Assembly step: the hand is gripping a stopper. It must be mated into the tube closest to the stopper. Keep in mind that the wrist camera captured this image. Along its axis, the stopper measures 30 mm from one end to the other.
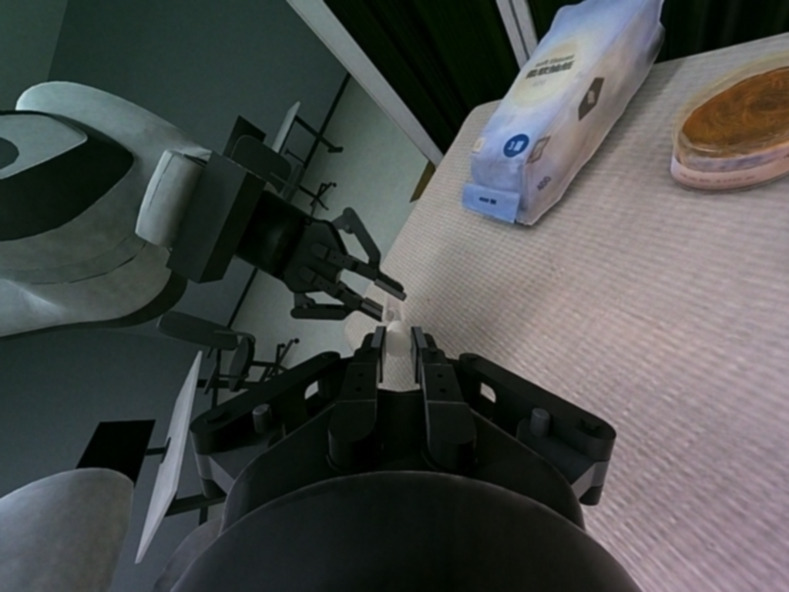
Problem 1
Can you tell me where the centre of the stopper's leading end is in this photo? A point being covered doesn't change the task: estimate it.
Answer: (397, 329)

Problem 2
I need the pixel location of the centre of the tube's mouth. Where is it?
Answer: (393, 318)

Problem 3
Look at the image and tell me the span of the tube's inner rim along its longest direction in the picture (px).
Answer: 20

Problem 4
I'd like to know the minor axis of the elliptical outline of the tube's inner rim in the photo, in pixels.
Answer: 19

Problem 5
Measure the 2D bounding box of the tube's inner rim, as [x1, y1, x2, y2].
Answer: [383, 309, 403, 328]

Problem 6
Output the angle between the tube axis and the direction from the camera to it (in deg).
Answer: 17

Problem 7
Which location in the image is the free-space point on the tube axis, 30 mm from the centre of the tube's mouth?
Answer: (393, 330)

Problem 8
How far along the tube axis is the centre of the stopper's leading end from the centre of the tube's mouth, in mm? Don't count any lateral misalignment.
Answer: Unclear from this far: roughly 8 to 29 mm. A closer look would settle it.

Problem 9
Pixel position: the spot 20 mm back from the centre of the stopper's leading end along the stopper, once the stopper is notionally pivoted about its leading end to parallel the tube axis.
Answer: (398, 339)

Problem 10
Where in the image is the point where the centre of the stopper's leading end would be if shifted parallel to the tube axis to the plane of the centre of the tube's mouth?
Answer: (397, 323)

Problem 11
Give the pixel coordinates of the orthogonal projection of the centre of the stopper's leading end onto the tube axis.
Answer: (393, 324)

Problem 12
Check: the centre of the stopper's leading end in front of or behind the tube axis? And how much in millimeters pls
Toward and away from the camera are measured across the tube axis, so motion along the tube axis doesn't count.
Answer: 4.5 mm behind

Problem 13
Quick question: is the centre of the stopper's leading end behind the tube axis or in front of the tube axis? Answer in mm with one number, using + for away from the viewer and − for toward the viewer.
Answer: +4.5

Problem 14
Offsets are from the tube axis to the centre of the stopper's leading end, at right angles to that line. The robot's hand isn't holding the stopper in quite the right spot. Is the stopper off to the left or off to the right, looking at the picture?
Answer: It's off to the right.

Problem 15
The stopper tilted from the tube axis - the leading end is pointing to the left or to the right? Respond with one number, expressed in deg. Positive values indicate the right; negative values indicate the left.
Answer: +1

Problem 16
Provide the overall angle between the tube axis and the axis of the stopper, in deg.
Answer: 1
